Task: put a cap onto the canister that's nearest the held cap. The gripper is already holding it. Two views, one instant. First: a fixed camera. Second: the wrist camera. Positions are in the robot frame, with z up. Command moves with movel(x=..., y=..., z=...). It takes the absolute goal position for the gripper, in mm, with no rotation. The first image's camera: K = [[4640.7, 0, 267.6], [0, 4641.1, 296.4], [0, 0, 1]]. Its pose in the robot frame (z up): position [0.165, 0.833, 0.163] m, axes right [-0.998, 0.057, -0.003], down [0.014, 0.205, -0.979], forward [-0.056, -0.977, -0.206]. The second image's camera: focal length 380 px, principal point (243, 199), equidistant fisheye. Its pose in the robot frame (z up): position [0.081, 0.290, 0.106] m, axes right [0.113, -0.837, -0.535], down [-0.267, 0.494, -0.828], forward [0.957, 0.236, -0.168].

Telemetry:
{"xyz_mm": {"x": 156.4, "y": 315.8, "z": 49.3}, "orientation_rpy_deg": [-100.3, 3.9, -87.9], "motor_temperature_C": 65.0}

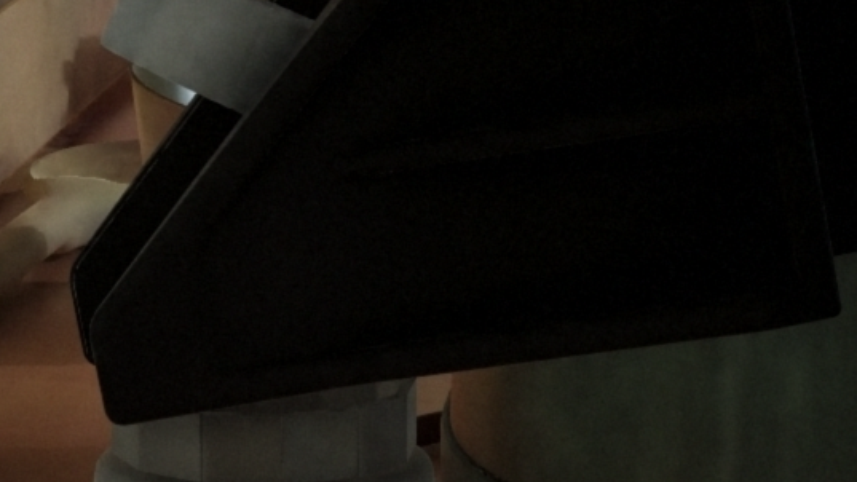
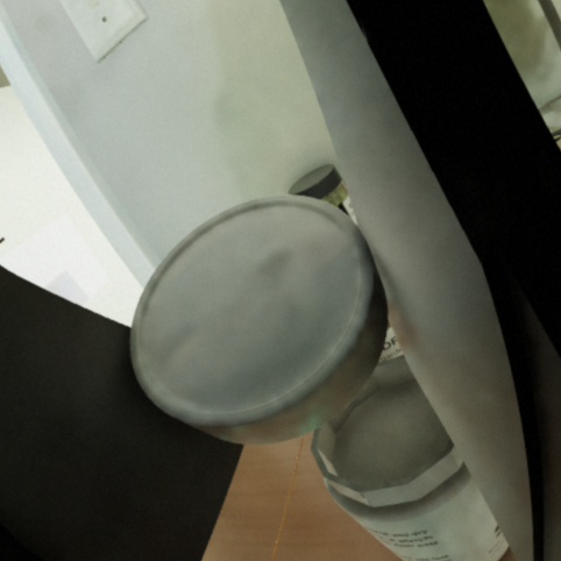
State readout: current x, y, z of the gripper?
{"x": 156.4, "y": 315.8, "z": 49.3}

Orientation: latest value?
[-100.3, 3.9, -87.9]

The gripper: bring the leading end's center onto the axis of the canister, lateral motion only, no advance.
movel(x=156.2, y=306.5, z=49.3)
